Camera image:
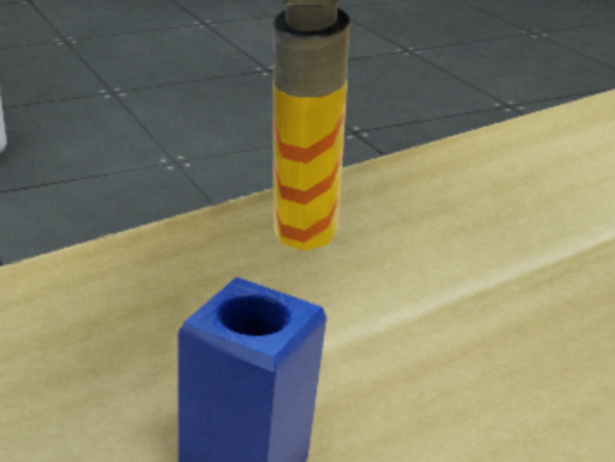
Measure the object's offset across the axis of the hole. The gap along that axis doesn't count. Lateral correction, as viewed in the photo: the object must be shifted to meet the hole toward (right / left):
Left
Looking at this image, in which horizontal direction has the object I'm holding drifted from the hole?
To the right.
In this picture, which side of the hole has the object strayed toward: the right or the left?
It has strayed toward the right.
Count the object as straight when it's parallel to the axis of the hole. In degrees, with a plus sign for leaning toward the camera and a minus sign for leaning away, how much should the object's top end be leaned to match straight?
-8°
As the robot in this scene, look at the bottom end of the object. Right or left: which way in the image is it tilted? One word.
right
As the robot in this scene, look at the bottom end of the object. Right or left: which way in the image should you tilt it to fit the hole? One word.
left
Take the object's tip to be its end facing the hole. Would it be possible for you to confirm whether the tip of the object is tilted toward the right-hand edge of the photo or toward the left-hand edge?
It is tilted toward the right-hand edge.
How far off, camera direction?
3.8 mm too close to the camera.
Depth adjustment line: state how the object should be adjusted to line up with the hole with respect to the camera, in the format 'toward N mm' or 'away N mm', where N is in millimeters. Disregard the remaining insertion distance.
away 3.8 mm
